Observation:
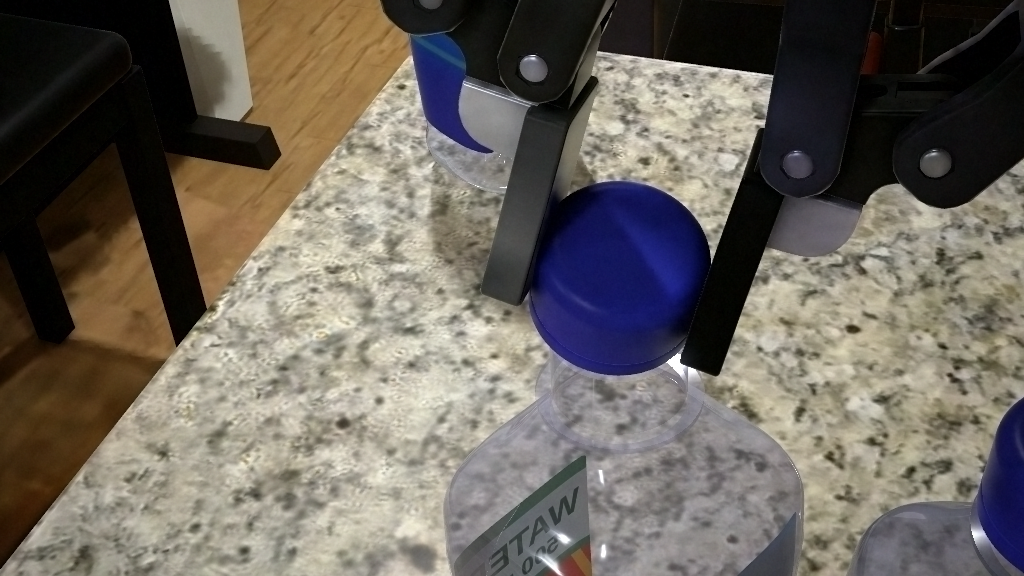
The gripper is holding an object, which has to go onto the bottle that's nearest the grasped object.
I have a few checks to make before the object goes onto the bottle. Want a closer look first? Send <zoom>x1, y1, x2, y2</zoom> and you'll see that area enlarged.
<zoom>500, 140, 790, 430</zoom>
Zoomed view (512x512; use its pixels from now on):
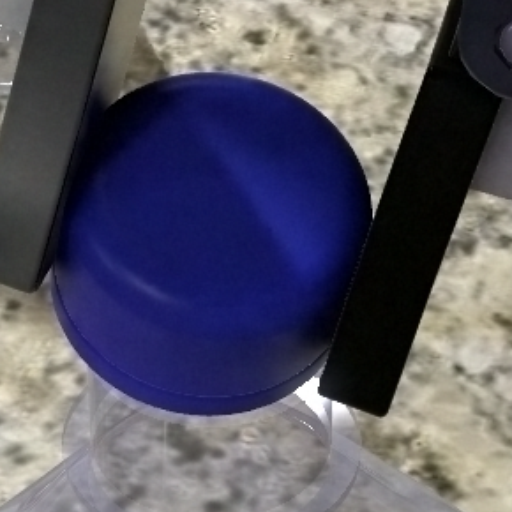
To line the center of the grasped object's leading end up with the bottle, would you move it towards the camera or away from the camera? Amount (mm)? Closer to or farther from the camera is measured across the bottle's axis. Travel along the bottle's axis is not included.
towards, 1.1 mm
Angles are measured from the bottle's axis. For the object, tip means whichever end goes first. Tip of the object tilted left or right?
Left
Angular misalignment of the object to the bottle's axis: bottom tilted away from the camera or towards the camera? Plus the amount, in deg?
away, 18°
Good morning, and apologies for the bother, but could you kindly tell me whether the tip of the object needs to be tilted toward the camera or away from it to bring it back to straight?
Toward
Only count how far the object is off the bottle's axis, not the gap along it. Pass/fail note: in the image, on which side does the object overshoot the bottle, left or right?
Left
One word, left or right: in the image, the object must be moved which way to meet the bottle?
right
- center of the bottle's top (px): (209, 340)
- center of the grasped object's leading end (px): (198, 283)
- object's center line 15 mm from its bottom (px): (219, 204)
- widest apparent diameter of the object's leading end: 300 px
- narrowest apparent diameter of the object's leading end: 256 px
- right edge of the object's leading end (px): (349, 293)
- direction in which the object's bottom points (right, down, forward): [-0.07, 0.52, 0.85]
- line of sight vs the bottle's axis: 47°
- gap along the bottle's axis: 6.9 mm
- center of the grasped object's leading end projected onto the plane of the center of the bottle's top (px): (199, 333)
